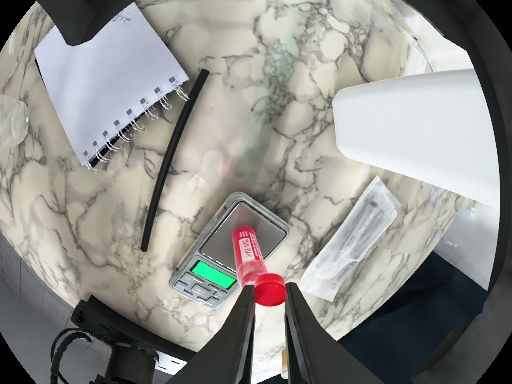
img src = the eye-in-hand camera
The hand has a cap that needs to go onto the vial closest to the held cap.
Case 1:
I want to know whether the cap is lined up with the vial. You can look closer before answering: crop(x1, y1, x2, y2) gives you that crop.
crop(230, 230, 330, 330)
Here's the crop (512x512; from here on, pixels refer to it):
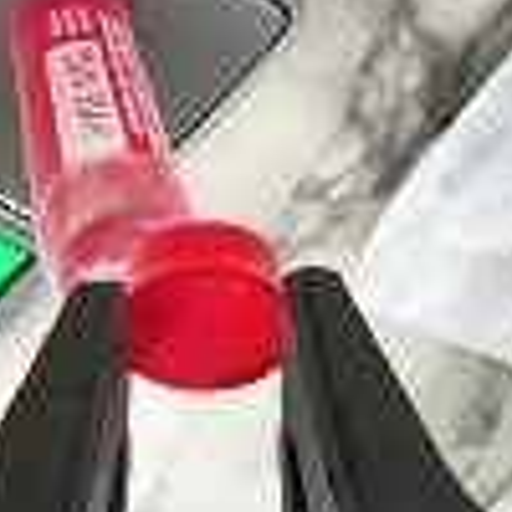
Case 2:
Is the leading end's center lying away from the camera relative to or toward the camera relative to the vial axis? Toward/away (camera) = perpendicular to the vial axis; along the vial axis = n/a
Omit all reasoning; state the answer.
Toward
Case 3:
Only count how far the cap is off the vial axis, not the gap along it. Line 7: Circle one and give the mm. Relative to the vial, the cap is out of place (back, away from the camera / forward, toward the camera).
Forward, toward the camera, 5 mm
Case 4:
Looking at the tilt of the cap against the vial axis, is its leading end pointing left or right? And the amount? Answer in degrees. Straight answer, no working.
Right, 12°
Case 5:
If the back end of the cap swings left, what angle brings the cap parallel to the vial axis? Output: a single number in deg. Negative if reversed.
-12
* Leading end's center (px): [204, 275]
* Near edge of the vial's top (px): [117, 252]
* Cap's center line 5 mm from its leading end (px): [204, 309]
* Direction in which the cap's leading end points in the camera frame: [0.05, -0.31, 0.95]
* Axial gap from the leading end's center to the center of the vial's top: 0.004 m
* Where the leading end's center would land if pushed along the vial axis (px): [196, 252]
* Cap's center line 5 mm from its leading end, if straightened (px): [215, 308]
